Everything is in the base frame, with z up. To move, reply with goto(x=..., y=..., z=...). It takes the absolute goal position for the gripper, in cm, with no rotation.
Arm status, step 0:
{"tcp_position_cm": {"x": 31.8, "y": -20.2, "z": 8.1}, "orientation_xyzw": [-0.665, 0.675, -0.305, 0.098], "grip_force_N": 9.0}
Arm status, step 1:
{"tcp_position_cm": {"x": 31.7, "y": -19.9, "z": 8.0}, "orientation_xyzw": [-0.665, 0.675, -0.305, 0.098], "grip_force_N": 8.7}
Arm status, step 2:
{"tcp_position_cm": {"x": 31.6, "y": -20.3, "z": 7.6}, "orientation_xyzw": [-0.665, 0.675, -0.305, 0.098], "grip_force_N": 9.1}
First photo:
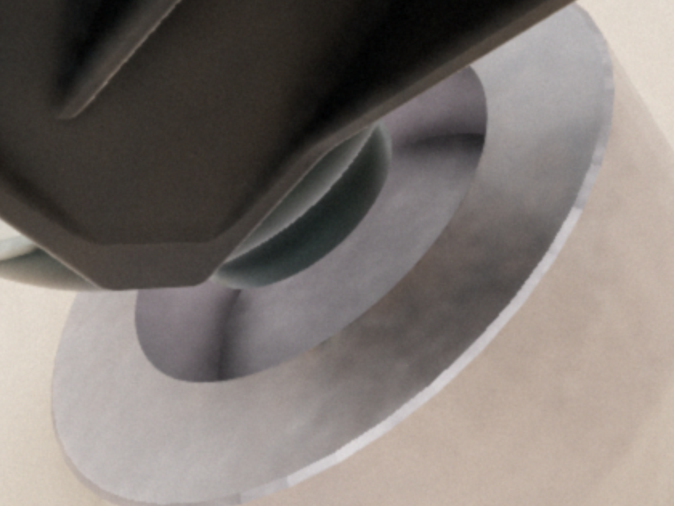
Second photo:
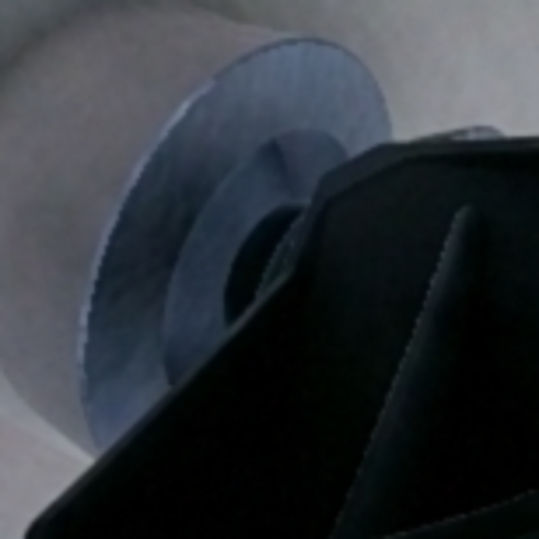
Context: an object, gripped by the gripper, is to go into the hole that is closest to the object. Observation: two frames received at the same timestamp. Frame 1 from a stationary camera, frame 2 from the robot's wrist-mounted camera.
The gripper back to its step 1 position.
goto(x=31.7, y=-19.9, z=8.0)

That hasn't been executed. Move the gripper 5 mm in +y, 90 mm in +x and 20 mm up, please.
goto(x=40.6, y=-19.8, z=9.6)
